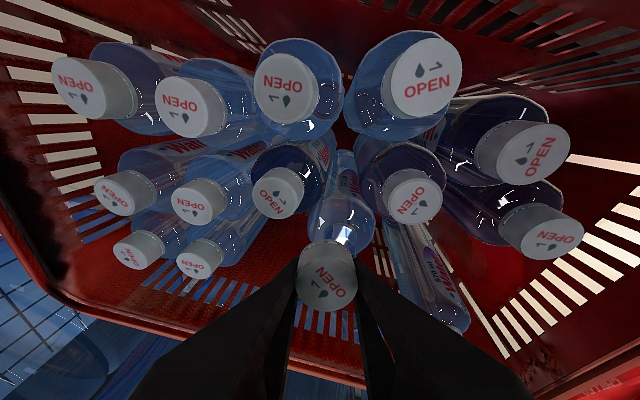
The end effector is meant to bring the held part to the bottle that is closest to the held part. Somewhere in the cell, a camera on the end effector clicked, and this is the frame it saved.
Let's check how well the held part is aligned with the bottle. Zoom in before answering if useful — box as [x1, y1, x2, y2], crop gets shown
[270, 170, 420, 320]
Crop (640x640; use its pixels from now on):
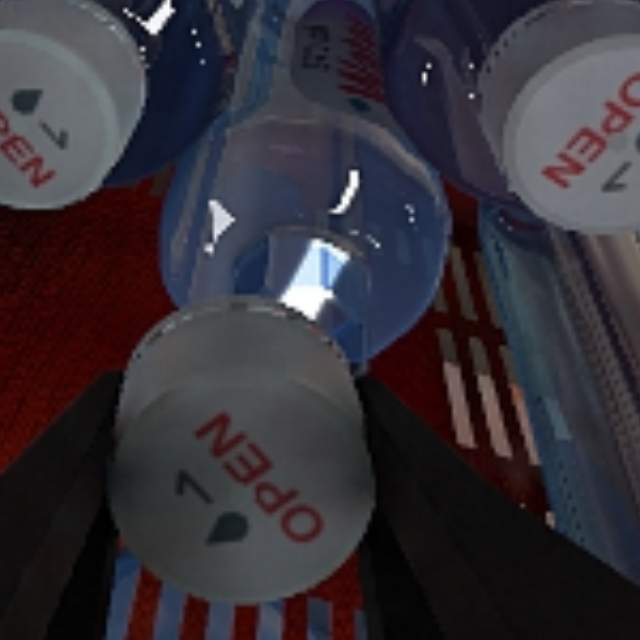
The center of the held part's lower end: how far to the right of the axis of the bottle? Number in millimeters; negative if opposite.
-8
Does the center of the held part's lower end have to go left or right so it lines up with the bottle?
right
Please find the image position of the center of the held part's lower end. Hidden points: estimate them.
(238, 402)
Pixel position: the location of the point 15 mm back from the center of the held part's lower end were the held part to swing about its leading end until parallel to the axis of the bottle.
(226, 493)
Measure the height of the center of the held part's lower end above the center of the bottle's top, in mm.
27 mm
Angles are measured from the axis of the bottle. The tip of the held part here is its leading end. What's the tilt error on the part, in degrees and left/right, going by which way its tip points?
6° left
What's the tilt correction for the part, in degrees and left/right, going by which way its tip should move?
6° right
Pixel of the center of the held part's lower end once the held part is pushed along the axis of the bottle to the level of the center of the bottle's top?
(253, 283)
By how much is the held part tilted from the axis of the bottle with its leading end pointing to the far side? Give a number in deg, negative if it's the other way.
+14
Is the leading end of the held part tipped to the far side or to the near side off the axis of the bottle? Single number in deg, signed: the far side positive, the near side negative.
+14
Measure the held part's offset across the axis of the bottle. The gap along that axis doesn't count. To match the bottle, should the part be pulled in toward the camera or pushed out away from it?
Pushed out
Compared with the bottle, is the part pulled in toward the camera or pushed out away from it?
Pulled in
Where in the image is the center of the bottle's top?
(296, 345)
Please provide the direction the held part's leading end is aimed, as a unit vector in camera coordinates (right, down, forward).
[0.01, -0.22, 0.98]
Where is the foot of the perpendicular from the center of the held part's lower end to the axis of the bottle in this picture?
(290, 472)
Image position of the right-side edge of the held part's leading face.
(354, 409)
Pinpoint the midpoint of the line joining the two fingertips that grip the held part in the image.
(238, 410)
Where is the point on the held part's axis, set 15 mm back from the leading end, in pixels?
(240, 470)
